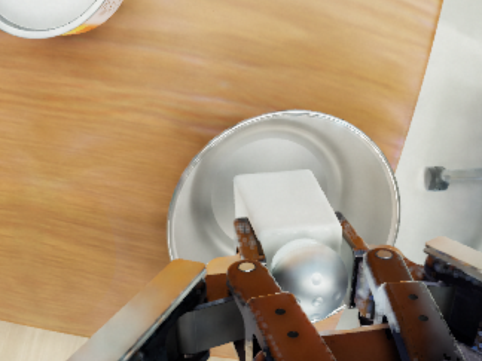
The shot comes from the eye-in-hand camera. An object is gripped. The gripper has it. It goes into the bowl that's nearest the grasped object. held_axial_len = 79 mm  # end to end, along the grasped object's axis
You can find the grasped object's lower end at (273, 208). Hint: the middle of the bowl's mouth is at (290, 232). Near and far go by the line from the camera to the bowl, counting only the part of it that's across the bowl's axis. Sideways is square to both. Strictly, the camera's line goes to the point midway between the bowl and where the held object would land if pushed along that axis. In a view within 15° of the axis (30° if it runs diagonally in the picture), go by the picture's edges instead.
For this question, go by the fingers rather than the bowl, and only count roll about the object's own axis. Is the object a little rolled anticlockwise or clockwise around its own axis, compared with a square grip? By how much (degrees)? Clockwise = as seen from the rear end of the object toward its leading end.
1 degree anticlockwise
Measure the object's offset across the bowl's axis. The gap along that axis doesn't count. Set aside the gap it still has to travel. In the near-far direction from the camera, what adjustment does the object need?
Move it farther from the camera.
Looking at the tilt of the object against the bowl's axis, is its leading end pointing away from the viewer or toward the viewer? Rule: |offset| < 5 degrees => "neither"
neither
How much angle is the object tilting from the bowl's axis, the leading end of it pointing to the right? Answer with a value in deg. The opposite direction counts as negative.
1
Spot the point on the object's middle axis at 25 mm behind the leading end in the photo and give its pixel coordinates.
(284, 230)
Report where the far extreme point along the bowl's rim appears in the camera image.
(331, 313)
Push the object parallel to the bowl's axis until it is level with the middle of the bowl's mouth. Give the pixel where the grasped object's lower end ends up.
(271, 203)
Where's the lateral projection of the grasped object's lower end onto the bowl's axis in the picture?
(293, 238)
